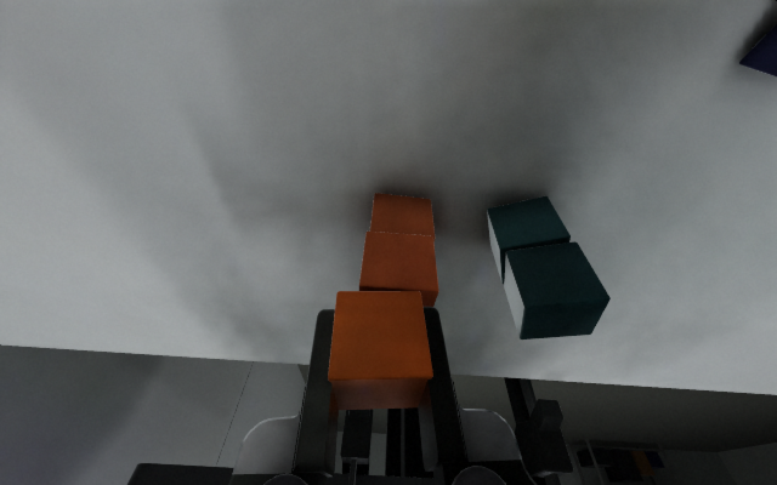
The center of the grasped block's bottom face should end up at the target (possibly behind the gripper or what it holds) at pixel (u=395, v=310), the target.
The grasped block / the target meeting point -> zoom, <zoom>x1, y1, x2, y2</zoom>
<zoom>290, 230, 480, 420</zoom>
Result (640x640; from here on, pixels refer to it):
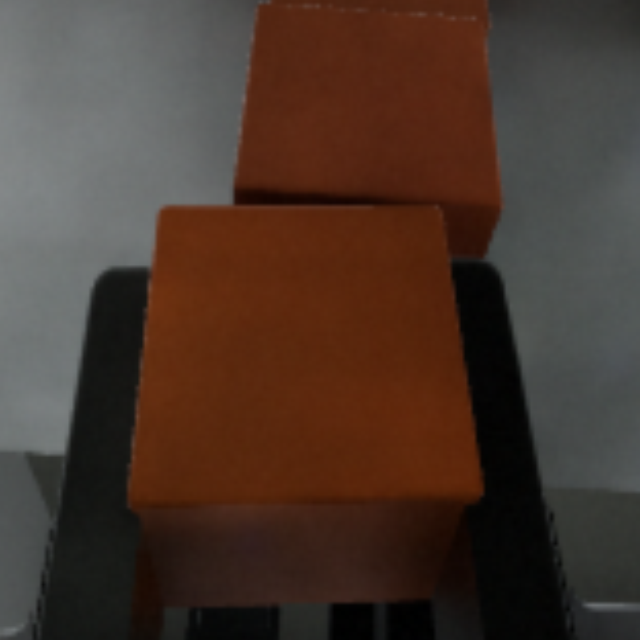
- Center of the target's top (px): x=356, y=270
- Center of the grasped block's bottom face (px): x=296, y=278
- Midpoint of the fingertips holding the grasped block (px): x=298, y=311
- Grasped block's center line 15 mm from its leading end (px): x=300, y=428
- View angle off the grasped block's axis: 59°
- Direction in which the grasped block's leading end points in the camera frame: [-0.05, -0.70, 0.71]
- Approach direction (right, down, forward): [0.04, -0.72, 0.69]
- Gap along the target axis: 2.6 mm
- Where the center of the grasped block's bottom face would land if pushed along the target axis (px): x=298, y=254

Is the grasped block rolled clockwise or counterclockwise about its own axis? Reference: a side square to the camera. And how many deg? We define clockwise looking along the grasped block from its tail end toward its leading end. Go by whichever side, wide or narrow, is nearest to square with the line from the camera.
3° clockwise

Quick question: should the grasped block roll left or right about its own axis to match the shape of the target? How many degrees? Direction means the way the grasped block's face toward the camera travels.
0°

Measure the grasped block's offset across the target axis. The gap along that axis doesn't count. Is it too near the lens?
Yes

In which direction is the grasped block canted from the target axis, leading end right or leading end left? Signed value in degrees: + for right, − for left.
-5

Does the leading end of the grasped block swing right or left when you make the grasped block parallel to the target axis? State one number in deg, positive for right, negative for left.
5

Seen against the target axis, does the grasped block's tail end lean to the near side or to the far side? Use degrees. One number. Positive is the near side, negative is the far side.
2

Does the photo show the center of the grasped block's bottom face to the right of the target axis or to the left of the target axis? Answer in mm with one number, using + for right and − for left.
-6.0
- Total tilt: 5°
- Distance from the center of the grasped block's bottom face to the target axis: 6.5 mm
